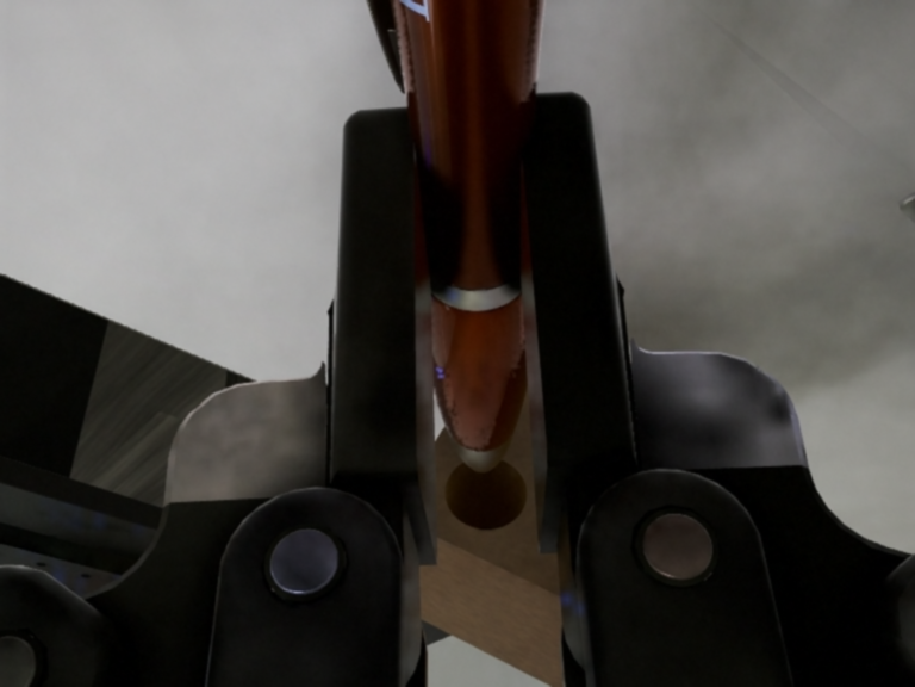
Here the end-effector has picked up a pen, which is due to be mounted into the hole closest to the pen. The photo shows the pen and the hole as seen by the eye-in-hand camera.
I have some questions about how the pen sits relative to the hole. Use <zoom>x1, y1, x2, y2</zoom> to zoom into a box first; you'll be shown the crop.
<zoom>310, 230, 710, 630</zoom>
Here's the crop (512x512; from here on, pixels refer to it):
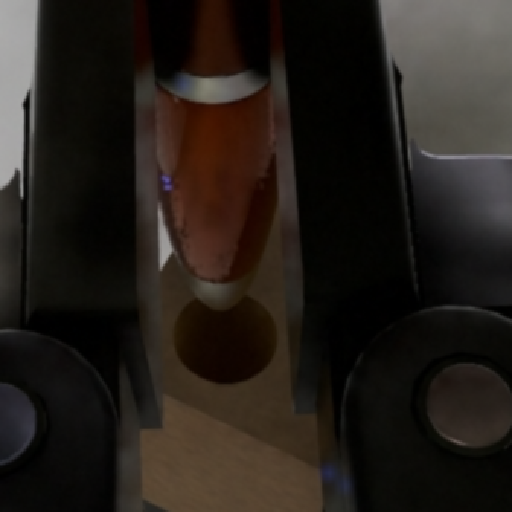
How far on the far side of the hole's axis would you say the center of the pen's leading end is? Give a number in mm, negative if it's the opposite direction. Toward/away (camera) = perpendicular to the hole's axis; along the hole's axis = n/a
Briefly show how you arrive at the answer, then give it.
Leading end at [220, 296], hole at [225, 336]
Gap along the axis ≈ 17.2 mm
Pushed straight in, it lands at [219, 362]
Its miss has a component of 26.4 px to the near side
Scale that way ≈ 6.71 px/mm
Offset = 26.4 / 6.71 = 3.9 mm
So: -3.9
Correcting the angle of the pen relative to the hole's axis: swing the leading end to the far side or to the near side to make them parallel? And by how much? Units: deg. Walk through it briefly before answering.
If it were straight, the pen would be seen about 30° from end-on
It's seen about 23° from end-on
Its back end leans 30 - 23 = 7° to the near side, so its leading end points to the far side
So: 7° to the near side
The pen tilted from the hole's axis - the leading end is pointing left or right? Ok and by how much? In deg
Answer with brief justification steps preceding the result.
Leading end at [220, 296]
50 mm back along its center line: [211, 65]
If it were straight, that would be at [223, 12]
The difference has a component of 11.1 px left
At about 11.41 px/mm, that's 11.1 / 11.41 = 1.0 mm
Its back end leans asin(1.0 / 50) = 1° that way, so its leading end points right
So: 1° right
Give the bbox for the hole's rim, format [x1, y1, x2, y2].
[172, 290, 277, 383]
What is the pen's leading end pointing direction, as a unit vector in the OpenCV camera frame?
[0.04, 0.51, 0.86]
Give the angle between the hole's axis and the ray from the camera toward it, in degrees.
28
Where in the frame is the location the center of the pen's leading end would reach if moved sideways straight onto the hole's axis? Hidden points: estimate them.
[226, 269]
